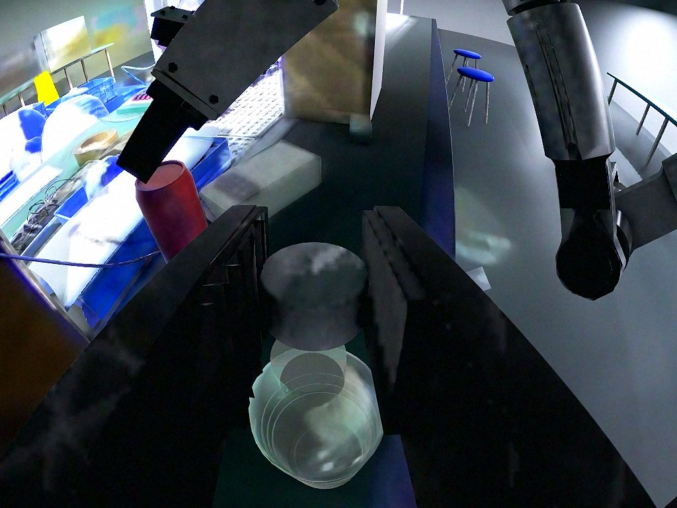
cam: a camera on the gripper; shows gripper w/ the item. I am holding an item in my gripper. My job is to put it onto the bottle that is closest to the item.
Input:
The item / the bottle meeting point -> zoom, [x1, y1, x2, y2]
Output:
[240, 230, 470, 460]
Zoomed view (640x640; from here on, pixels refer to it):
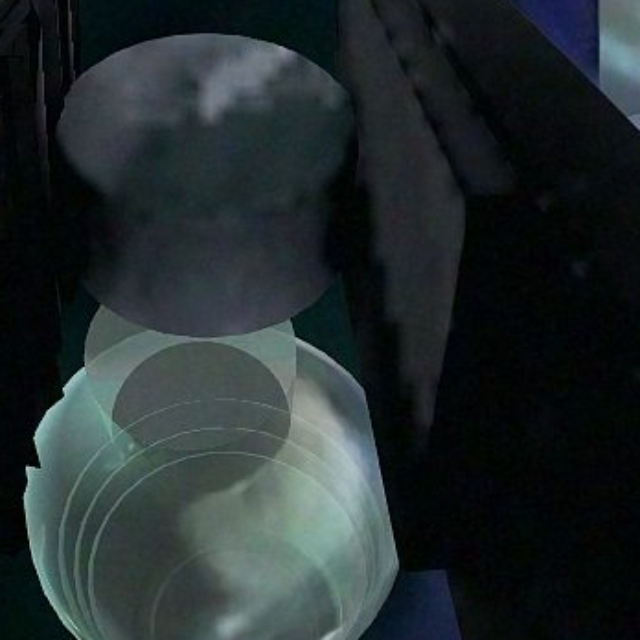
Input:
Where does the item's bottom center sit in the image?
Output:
[207, 236]
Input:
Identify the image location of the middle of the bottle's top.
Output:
[189, 350]
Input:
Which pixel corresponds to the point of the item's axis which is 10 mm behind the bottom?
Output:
[206, 148]
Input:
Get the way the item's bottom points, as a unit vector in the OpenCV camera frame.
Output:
[-0.04, 0.83, 0.55]
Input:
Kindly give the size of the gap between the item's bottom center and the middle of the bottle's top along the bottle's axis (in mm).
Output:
17 mm
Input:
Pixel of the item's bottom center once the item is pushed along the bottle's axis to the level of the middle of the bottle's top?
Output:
[214, 321]
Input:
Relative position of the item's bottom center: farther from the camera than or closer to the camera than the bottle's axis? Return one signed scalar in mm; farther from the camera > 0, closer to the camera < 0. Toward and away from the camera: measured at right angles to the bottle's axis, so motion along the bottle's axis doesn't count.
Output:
3
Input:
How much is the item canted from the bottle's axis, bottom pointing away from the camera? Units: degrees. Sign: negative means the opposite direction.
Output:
-12.9
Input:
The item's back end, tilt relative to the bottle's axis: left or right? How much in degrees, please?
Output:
Right, 3.3°
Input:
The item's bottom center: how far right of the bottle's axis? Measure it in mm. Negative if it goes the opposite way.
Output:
3
